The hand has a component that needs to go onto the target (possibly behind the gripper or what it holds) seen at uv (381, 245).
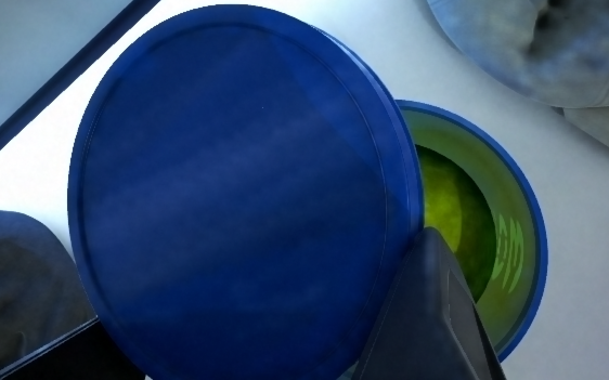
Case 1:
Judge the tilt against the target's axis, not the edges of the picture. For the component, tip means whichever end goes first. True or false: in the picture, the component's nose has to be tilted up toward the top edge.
False
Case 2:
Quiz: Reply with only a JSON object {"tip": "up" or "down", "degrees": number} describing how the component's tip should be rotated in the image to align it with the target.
{"tip": "down", "degrees": 4}
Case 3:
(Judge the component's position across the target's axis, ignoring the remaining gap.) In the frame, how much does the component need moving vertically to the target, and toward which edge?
10.8 mm, toward the bottom edge
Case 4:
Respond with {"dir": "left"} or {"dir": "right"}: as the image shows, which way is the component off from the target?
{"dir": "left"}
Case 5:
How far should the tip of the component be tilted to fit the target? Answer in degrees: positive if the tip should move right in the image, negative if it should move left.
-10°
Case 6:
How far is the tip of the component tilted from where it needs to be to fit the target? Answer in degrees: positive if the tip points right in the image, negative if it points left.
+10°
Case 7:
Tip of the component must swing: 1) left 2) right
1
